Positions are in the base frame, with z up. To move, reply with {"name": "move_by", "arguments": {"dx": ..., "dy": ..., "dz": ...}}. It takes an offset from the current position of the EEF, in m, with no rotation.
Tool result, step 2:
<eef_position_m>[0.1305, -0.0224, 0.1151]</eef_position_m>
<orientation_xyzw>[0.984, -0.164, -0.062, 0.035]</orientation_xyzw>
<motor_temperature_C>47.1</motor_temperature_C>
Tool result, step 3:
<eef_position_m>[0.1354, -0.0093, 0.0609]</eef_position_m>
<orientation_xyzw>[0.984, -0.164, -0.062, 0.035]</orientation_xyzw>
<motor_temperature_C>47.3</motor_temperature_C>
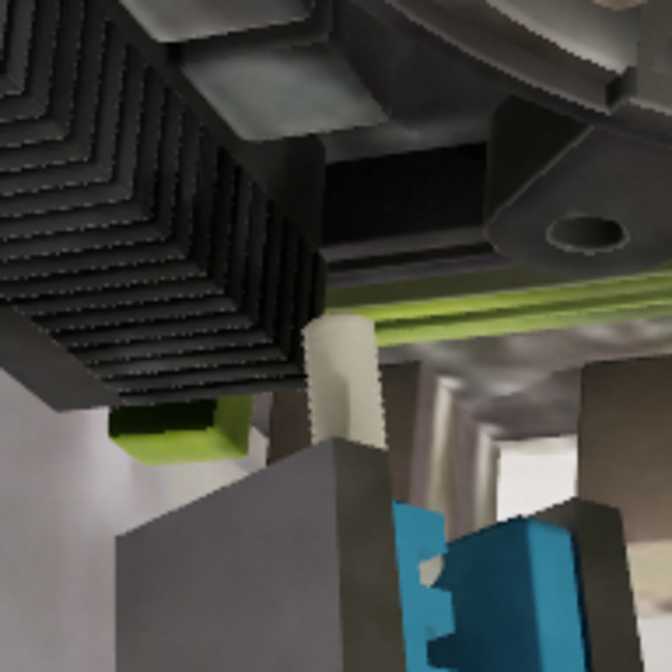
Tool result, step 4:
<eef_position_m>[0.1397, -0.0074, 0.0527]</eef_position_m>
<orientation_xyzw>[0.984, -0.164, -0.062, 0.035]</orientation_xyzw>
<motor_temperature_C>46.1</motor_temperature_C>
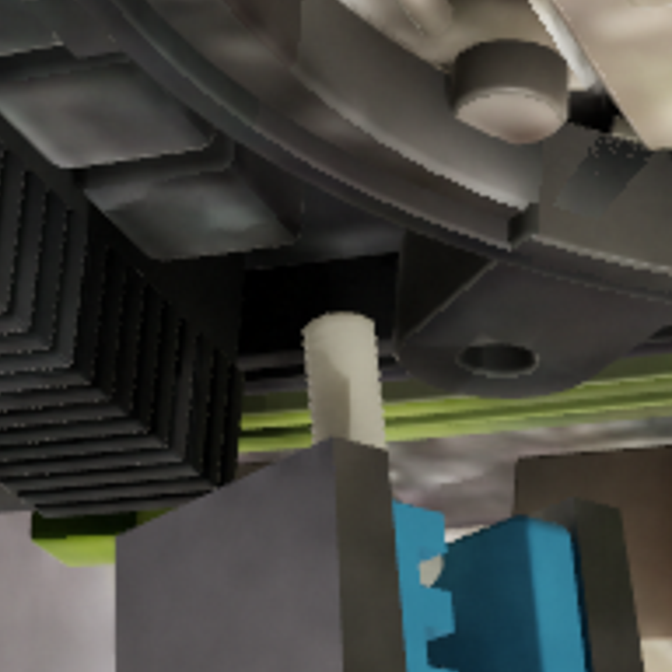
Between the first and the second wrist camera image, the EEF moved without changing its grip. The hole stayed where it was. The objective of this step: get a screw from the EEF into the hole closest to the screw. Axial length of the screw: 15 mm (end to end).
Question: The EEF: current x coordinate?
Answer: 0.1397
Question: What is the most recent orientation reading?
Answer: [0.984, -0.164, -0.062, 0.035]
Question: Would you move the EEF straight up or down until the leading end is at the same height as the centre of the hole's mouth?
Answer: {"name": "move_by", "arguments": {"dx": 0.0000, "dy": 0.0000, "dz": -0.0019}}
